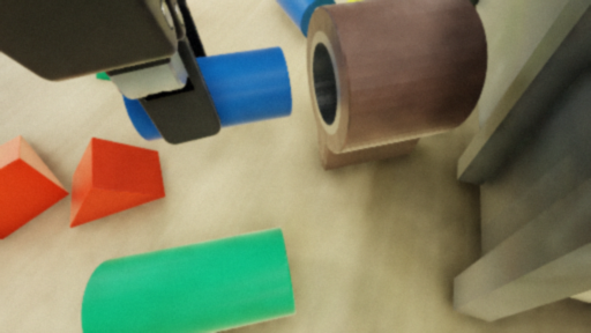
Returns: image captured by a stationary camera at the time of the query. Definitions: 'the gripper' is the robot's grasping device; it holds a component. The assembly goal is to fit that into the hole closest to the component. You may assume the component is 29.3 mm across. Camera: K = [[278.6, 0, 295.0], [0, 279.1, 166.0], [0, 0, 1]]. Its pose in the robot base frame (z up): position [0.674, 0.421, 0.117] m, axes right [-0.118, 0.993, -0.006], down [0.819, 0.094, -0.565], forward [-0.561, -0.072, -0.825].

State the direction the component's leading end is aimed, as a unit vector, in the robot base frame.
[-0.34, 0.94, 0.00]

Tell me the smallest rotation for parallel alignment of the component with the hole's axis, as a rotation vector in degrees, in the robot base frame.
[0, 0, 0]

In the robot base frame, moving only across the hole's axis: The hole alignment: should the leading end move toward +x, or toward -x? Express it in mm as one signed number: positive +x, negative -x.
13.1

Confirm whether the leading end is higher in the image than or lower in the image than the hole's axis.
Higher

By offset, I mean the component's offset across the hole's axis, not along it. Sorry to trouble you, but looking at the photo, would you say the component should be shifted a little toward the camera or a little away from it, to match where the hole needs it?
toward

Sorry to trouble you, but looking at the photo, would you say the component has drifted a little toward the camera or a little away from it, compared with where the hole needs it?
away

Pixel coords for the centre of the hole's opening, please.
(323, 85)

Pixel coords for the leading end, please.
(285, 82)

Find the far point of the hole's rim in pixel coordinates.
(314, 86)

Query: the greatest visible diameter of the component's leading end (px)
71

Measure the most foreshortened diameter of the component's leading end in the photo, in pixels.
10

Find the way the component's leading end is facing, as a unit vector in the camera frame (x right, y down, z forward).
[0.97, -0.19, 0.13]

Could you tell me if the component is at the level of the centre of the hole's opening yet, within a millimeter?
No

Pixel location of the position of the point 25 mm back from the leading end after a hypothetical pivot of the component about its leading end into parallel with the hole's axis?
(227, 91)

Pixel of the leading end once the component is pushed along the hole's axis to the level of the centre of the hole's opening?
(313, 78)
